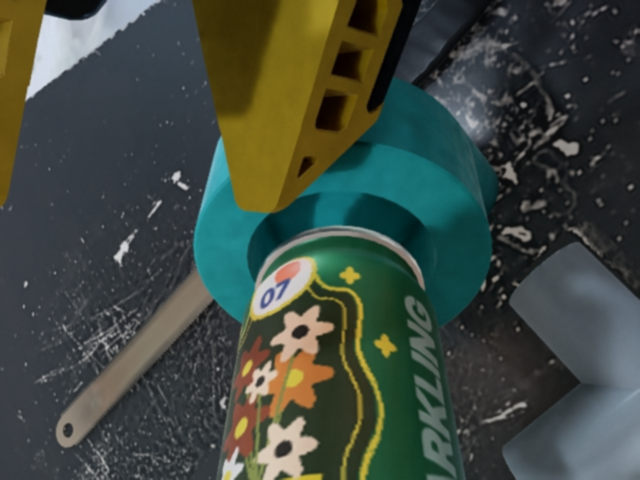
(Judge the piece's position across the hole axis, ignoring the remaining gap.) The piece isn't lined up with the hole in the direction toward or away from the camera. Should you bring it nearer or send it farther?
Nearer

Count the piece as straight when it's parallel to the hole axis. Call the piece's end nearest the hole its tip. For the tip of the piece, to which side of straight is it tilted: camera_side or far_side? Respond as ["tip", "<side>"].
["tip", "far_side"]

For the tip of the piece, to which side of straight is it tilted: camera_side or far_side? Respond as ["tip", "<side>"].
["tip", "far_side"]
